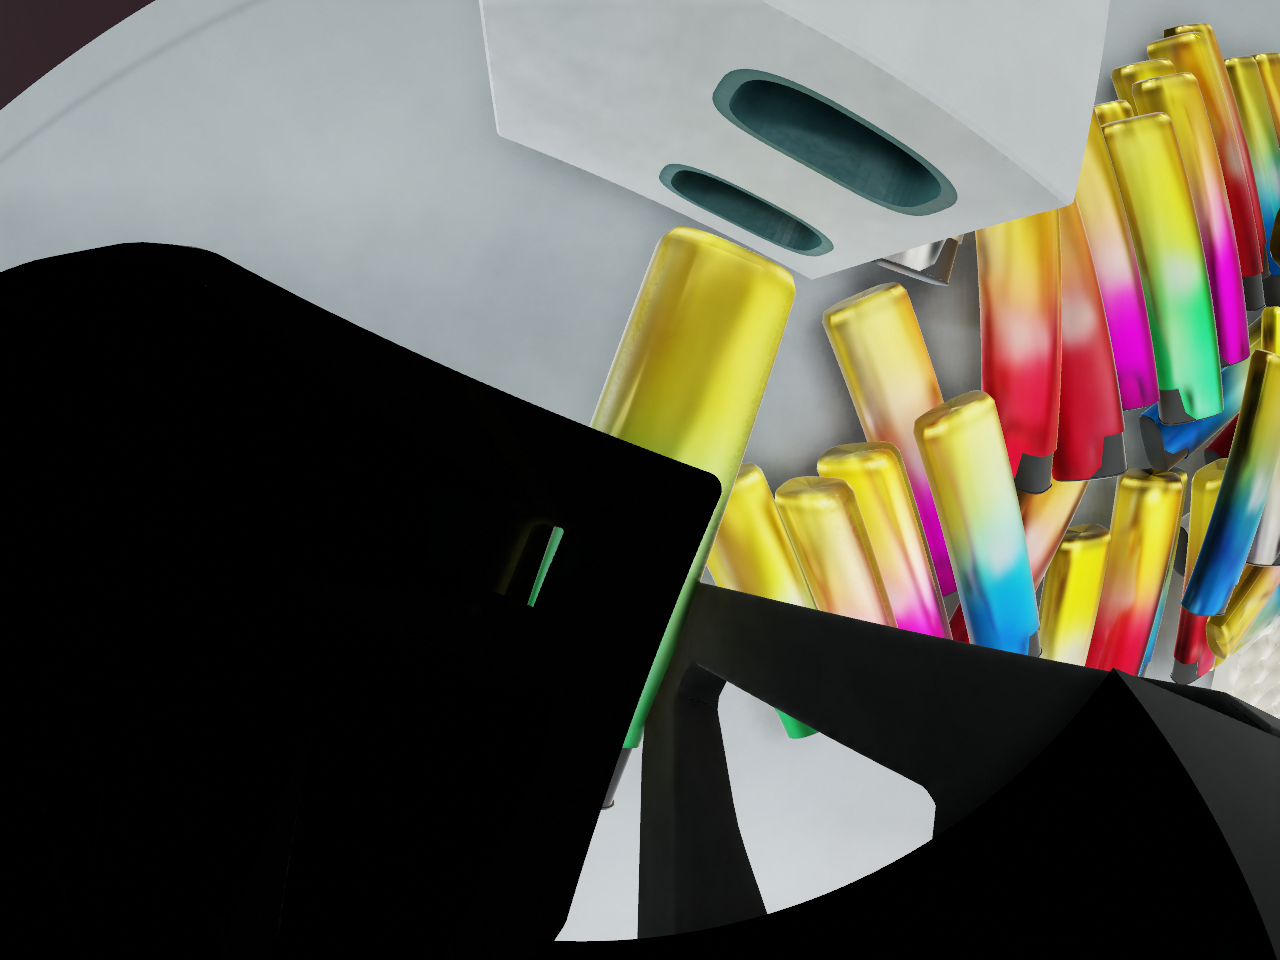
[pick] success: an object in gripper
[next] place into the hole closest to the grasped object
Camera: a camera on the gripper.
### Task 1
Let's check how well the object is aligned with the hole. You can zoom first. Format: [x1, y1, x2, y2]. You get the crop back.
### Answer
[530, 50, 1030, 550]
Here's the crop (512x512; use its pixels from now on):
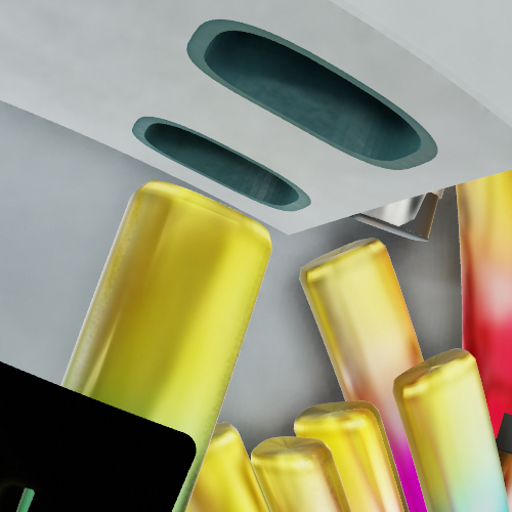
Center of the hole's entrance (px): [221, 165]
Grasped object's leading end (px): [206, 208]
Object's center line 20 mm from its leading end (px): [161, 339]
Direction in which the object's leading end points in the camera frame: [0.33, -0.94, 0.04]
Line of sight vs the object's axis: 67°
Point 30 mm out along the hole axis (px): [141, 350]
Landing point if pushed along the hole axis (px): [227, 160]
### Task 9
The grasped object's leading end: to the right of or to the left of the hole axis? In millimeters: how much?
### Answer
0.5 mm right
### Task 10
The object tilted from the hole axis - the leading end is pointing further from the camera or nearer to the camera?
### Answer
Further
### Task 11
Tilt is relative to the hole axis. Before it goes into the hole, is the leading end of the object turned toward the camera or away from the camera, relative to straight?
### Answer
away
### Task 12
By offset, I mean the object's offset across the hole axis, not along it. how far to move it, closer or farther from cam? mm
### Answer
farther, 2.8 mm
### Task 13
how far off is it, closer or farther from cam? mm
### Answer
closer, 2.8 mm
